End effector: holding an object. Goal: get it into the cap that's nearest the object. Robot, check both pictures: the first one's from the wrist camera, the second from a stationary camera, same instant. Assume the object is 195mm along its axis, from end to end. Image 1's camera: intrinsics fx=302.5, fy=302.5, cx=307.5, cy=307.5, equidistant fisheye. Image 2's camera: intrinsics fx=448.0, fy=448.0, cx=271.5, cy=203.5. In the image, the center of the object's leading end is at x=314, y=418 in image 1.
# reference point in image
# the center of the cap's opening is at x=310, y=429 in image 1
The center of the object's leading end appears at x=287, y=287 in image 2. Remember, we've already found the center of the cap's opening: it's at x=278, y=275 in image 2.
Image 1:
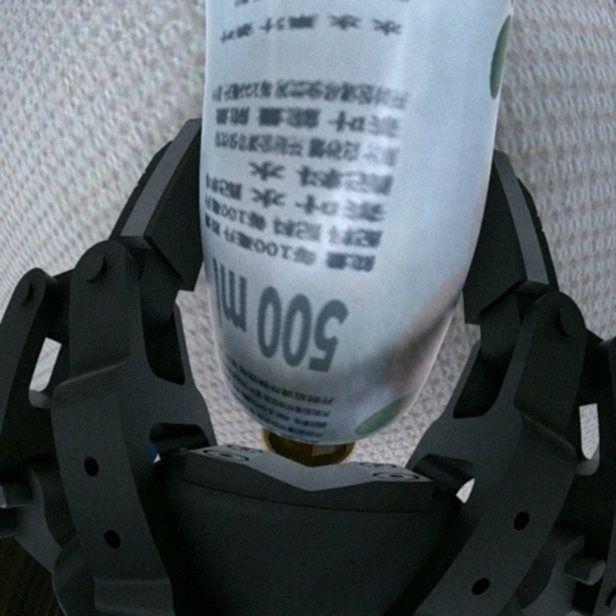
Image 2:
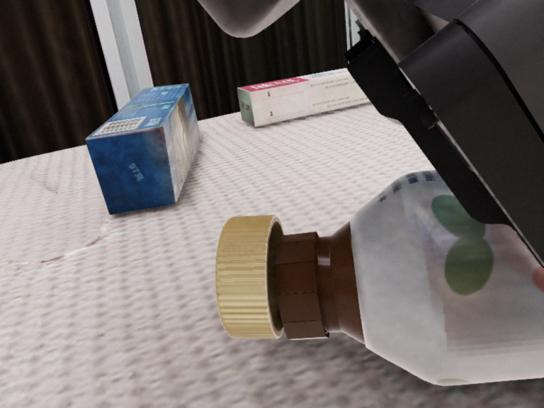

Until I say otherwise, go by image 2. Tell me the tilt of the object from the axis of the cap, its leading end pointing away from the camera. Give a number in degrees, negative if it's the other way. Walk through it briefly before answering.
If it were straight, the object would be seen about 80° from end-on
It's seen about 79° from end-on
Its rear end leans 80 - 79 = 1° towards the camera, so its leading end points away from the camera
So: 1

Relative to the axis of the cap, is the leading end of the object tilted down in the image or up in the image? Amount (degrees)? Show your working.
Leading end at x=287, y=287
50 mm back along its center line: x=454, y=272
If it were straight, that would be at x=455, y=284
The difference has a component of 12.6 px up in the image
At about 3.48 px/mm, that's 12.6 / 3.48 = 3.6 mm
Its rear end leans asin(3.6 / 50) = 4° that way, so its leading end points down in the image
So: down, 4 degrees

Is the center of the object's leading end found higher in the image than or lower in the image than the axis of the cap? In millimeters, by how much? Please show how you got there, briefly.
Leading end at x=287, y=287, cap at x=278, y=275
Gap along the axis ≈ 2.3 mm
Pushed straight in, it lands at x=279, y=287
Its miss has a component of 11.9 px down in the image
Scale that way ≈ 3.22 px/mm
Offset = 11.9 / 3.22 = 3.7 mm
So: lower, 3.7 mm
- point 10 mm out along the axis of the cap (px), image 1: x=312, y=415
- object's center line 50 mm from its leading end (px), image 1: x=326, y=325
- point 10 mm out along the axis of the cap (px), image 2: x=310, y=274
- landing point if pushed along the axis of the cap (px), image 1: x=313, y=422

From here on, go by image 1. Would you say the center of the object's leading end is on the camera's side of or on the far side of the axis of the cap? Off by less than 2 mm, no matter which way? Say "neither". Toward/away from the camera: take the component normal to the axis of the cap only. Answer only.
far side

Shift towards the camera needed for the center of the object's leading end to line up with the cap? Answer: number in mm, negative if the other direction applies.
3.8
